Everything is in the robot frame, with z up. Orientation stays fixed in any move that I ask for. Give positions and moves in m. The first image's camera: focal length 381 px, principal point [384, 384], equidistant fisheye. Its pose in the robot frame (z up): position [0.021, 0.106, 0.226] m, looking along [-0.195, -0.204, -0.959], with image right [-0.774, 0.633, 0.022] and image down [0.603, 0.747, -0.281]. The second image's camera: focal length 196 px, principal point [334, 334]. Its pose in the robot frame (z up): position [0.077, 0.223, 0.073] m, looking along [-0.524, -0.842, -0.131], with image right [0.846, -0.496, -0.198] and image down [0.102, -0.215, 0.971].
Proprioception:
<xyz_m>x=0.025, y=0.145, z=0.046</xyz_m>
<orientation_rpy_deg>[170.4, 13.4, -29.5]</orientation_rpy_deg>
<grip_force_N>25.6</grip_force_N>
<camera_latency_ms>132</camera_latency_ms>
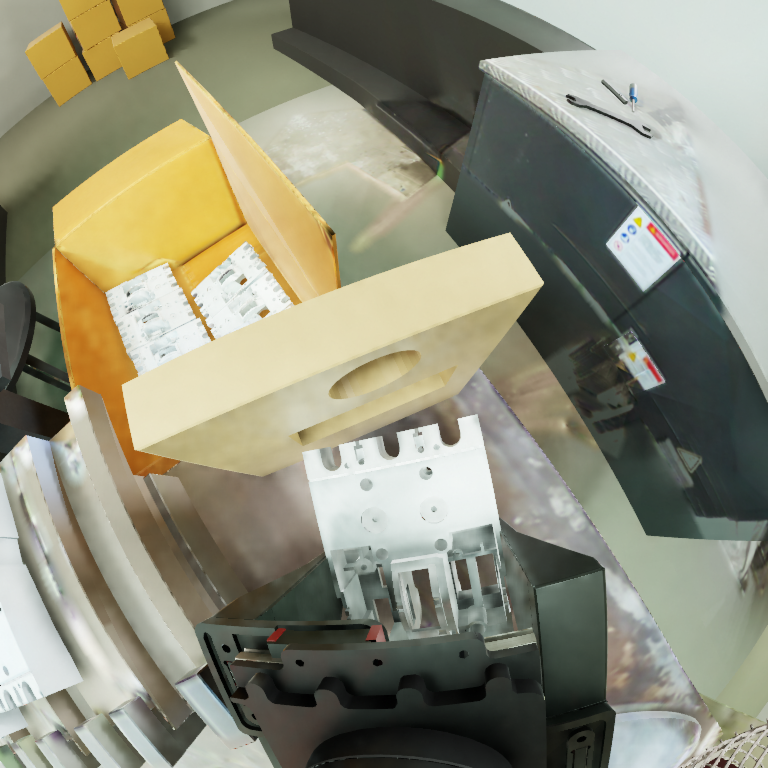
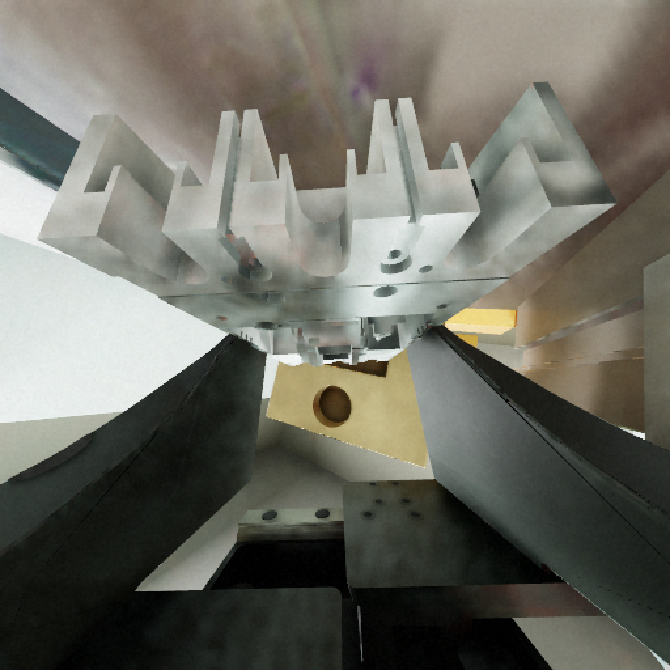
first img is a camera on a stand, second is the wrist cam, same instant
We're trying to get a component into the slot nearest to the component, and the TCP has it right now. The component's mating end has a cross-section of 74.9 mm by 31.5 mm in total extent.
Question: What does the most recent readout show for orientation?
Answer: [170.4, 13.4, -29.5]
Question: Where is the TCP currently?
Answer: x=0.025, y=0.145, z=0.046
